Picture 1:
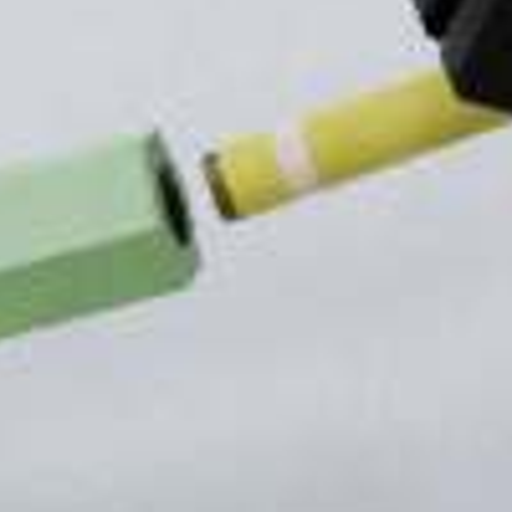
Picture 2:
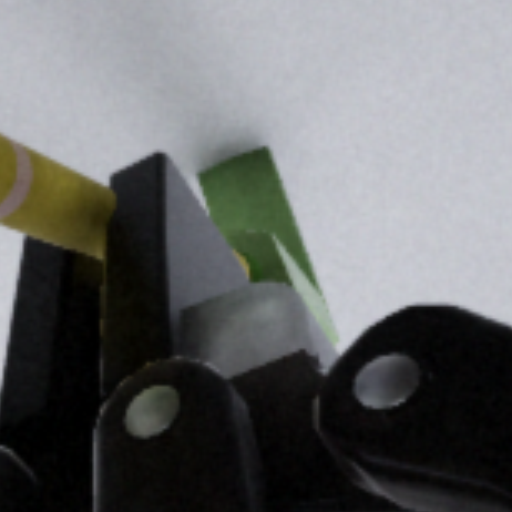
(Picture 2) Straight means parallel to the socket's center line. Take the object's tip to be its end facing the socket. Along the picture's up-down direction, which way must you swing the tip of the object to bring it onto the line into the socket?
Downward
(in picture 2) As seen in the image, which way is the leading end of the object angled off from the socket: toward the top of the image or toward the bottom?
top
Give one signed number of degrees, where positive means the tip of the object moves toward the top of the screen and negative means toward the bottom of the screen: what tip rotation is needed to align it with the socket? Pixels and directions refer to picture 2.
-2
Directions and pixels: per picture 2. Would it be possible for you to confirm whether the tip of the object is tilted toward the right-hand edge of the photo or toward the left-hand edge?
It is tilted toward the right-hand edge.
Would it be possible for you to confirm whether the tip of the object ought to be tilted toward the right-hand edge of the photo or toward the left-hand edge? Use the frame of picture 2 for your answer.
It ought to be tilted toward the left-hand edge.
